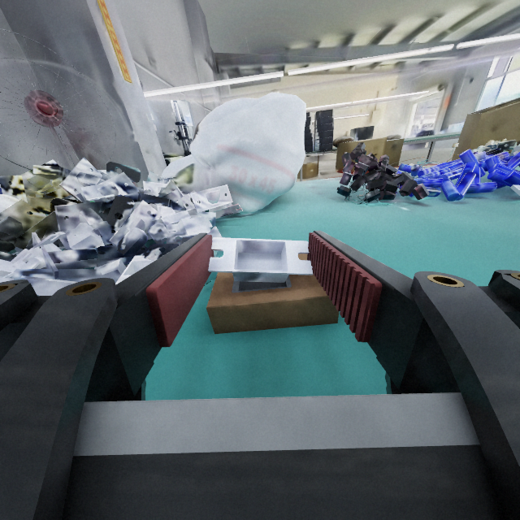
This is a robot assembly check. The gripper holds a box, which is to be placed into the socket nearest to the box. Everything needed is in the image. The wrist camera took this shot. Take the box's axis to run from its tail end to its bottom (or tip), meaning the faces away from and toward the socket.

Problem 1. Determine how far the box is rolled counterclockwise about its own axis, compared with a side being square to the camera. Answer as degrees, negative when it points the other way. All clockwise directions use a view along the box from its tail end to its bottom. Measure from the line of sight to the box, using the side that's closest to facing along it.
6
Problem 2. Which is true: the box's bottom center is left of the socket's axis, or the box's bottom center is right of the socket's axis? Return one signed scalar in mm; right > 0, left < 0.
-0.1
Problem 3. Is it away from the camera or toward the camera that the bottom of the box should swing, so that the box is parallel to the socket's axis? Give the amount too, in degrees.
28° toward
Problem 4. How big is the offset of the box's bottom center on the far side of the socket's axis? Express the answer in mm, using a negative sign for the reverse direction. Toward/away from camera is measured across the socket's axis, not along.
-0.6
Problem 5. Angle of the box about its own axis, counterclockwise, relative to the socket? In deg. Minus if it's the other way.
-1
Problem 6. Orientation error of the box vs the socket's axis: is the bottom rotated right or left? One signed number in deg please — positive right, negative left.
-8
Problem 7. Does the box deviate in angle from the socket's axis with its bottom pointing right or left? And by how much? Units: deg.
8° left
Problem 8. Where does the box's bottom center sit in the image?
(259, 267)
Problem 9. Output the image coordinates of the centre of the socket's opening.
(261, 277)
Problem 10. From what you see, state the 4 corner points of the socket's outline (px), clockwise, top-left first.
(238, 270), (283, 265), (288, 286), (234, 291)
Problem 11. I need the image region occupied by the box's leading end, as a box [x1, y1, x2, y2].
[233, 252, 284, 283]
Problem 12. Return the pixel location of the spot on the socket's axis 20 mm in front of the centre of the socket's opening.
(257, 252)
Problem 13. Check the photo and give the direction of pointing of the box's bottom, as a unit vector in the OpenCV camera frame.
[-0.07, 0.55, 0.84]
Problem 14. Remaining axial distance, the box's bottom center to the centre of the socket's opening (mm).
9.1 mm
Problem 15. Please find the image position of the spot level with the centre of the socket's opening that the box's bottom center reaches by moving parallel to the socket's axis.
(261, 278)
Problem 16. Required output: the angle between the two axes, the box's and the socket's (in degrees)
29
